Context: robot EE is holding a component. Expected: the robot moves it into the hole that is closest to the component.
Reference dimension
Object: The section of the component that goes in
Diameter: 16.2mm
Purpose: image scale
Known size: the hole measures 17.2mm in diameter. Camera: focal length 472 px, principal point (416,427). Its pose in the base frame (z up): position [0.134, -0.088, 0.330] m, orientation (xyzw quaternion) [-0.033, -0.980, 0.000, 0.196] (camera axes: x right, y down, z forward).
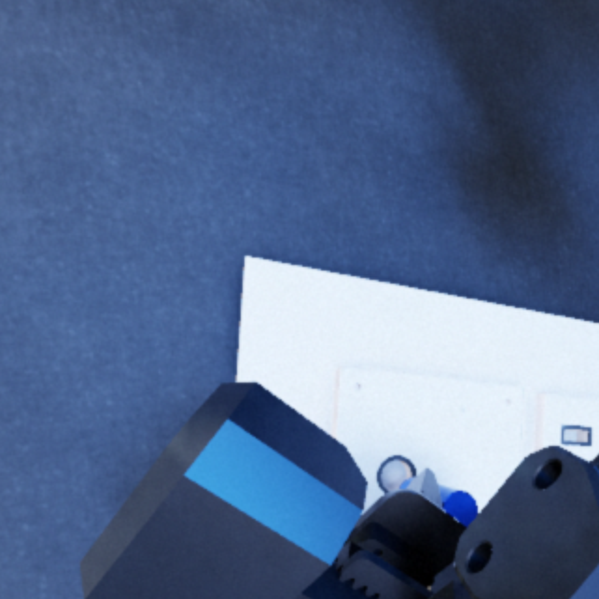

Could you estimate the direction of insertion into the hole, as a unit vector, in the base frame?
[0.00, 0.00, -1.00]

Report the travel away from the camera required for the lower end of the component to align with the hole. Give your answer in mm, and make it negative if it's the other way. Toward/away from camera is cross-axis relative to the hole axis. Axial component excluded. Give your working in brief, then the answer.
Leading end at (412,493), hole at (396,476)
Gap along the axis ≈ 19.3 mm
Pushed straight in, it lands at (398,489)
Its miss has a component of 5.3 px farther from the camera
Scale that way ≈ 1.79 px/mm
Offset = 5.3 / 1.79 = 3.0 mm
Answer: -3.0

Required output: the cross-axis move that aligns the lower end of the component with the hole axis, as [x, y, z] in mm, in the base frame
[0.5, -7.0, 0.0]

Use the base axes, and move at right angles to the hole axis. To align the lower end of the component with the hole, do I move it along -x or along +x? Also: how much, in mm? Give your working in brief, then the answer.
Move down in the image ≈ -6.4 mm, along [0.35, 0.94, 0.00]
Move farther from the camera ≈ -3.0 mm, along [-0.94, 0.35, 0.00]
x: -6.4 × 0.35 + -3.0 × -0.94 = 0.6 mm
Answer: +x, 0.6 mm

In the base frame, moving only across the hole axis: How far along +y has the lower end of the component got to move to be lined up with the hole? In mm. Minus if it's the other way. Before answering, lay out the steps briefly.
Move down in the image ≈ -6.4 mm, along [0.35, 0.94, 0.00]
Move farther from the camera ≈ -3.0 mm, along [-0.94, 0.35, 0.00]
y: -6.4 × 0.94 + -3.0 × 0.35 = -7.1 mm
Answer: -7.1
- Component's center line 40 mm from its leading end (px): (448,507)
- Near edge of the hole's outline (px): (381,472)
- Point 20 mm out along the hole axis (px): (411,479)
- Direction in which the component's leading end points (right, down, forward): [-0.37, 0.00, 0.93]
